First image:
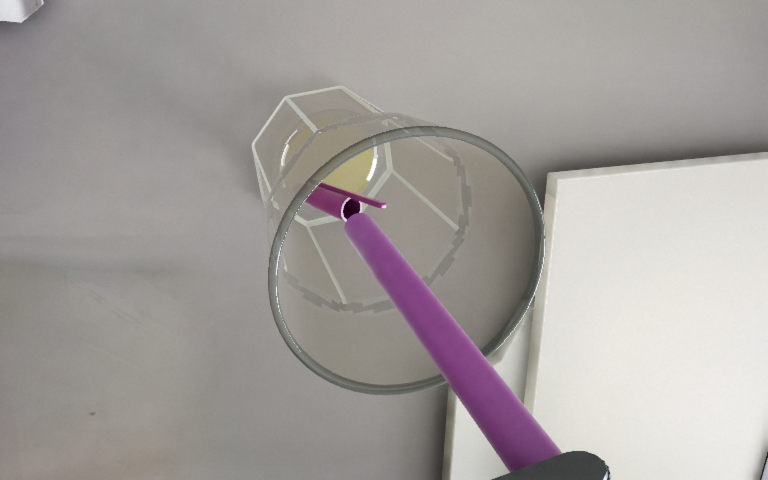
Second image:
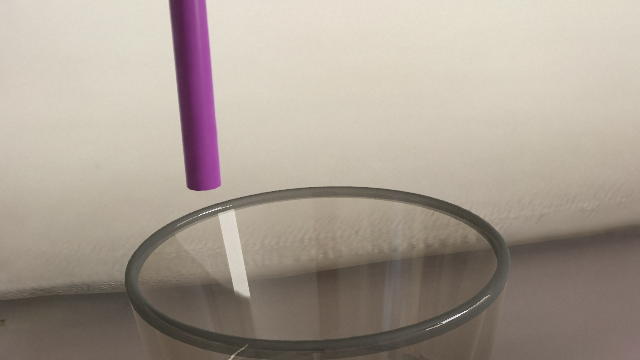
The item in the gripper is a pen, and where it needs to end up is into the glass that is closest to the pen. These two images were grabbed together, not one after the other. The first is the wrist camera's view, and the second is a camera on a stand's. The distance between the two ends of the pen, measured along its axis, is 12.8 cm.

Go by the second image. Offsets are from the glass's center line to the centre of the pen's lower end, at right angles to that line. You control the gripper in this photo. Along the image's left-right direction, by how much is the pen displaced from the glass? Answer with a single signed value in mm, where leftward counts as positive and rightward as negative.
+25.3 mm

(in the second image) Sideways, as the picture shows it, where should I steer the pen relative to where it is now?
Further right

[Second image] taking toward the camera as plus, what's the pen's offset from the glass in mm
-15.8 mm

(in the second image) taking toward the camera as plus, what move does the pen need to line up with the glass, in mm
+15.8 mm
